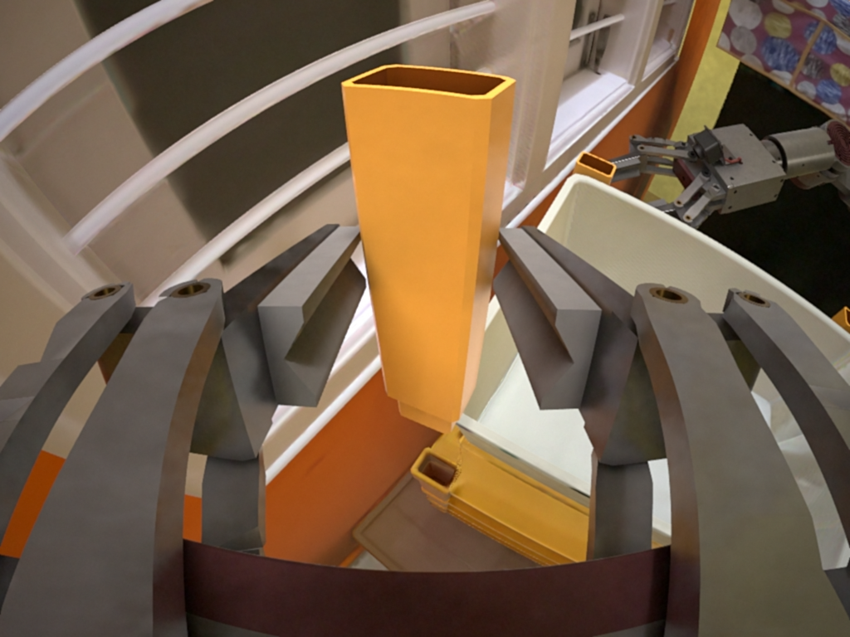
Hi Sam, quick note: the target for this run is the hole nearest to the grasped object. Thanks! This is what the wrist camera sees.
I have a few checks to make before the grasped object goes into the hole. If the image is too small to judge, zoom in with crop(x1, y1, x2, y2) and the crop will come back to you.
crop(340, 270, 650, 580)
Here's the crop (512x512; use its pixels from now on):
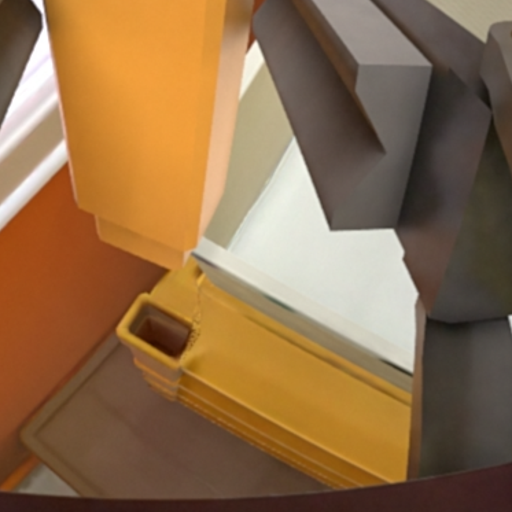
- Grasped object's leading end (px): (149, 232)
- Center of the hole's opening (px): (158, 330)
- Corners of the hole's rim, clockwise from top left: (144, 302), (191, 330), (172, 359), (125, 330)
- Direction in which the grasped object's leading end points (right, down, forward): [0.01, 0.67, 0.75]
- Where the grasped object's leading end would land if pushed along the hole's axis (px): (158, 316)
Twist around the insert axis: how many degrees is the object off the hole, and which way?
7°, counterclockwise
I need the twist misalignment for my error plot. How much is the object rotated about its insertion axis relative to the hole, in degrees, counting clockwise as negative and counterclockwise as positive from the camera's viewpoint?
7°
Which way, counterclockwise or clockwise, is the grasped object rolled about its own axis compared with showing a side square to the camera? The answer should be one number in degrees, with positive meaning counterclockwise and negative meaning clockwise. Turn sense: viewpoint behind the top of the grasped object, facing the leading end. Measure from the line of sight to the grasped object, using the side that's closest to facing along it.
-25
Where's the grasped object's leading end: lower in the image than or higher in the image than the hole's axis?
Higher
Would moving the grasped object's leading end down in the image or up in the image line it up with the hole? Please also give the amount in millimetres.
Down, 7.4 mm
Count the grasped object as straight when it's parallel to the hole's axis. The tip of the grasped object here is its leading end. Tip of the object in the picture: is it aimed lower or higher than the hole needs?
lower
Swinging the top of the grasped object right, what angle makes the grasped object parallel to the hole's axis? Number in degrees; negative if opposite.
-2
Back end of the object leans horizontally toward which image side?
Right
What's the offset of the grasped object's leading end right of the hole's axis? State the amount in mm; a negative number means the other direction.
-0.2
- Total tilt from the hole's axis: 12 degrees
